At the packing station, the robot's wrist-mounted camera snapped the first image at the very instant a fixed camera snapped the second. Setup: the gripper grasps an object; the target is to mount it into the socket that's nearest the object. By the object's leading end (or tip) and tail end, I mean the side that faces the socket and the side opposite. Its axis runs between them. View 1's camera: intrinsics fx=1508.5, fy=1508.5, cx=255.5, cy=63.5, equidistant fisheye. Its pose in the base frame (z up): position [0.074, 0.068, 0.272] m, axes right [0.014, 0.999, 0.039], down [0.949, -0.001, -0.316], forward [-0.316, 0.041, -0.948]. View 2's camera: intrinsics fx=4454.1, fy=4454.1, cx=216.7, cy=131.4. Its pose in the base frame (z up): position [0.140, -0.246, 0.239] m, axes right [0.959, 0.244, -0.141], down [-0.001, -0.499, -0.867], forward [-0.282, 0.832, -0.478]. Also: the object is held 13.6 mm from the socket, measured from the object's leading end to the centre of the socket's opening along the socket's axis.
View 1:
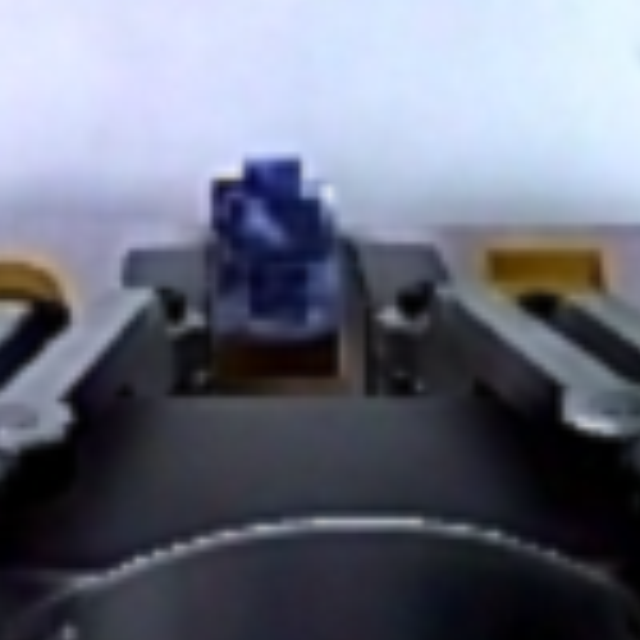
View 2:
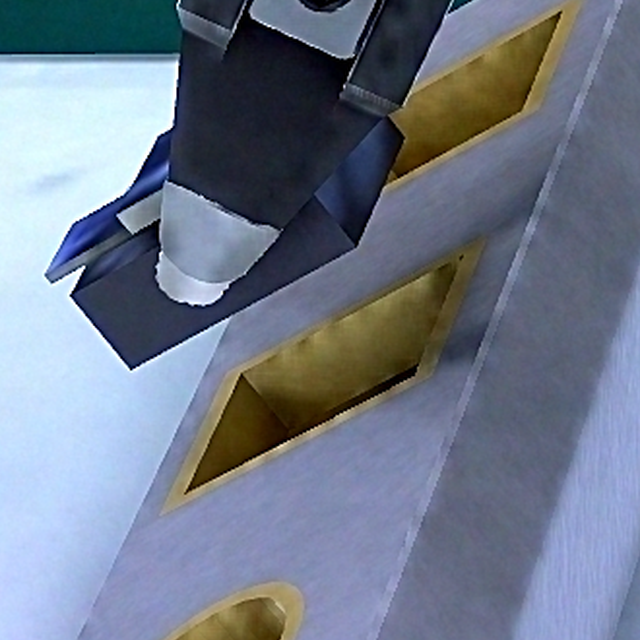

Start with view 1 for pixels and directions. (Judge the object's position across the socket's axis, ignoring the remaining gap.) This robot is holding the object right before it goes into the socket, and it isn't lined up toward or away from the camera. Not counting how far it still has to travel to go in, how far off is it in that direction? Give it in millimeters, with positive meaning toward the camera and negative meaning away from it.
+5 mm
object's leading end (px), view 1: [272, 279]
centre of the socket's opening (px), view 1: [281, 310]
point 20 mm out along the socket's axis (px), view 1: [286, 229]
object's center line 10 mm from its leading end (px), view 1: [275, 236]
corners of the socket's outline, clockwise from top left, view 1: [221, 249], [337, 250], [345, 375], [220, 374]
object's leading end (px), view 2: [268, 253]
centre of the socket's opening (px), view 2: [324, 374]
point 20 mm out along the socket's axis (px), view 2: [190, 210]
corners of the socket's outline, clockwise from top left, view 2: [241, 372], [463, 254], [414, 375], [184, 494]
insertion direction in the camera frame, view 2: [0.61, 0.75, 0.27]
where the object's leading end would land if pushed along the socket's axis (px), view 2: [359, 365]
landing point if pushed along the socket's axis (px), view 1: [269, 333]
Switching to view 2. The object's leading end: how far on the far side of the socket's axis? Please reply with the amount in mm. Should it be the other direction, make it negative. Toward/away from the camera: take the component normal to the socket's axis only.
-4
